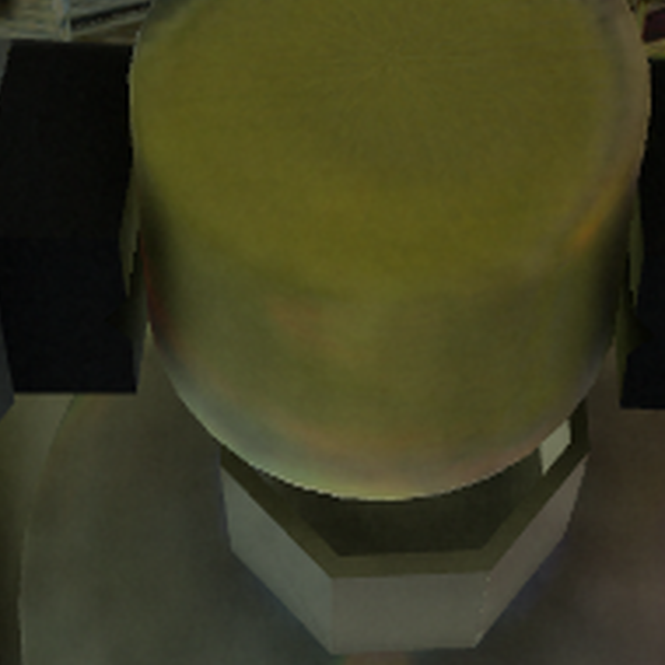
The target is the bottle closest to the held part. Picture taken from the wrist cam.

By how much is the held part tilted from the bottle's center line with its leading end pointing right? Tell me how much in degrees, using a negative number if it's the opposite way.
0.7
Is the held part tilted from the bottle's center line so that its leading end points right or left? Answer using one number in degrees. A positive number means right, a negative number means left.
0.7
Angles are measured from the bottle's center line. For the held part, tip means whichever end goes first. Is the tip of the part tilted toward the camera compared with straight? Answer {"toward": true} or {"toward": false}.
{"toward": true}
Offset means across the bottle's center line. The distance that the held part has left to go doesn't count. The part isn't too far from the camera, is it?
Yes, it is.
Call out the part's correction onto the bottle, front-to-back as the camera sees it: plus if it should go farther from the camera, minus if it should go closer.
-5 mm
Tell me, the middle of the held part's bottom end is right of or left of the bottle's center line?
left
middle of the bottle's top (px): (402, 380)
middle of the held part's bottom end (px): (383, 275)
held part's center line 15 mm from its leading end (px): (387, 149)
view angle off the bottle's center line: 18.9°
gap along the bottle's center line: 7 mm
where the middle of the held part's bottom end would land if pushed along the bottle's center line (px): (381, 312)
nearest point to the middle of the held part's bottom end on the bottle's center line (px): (405, 344)
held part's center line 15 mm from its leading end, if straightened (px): (387, 187)
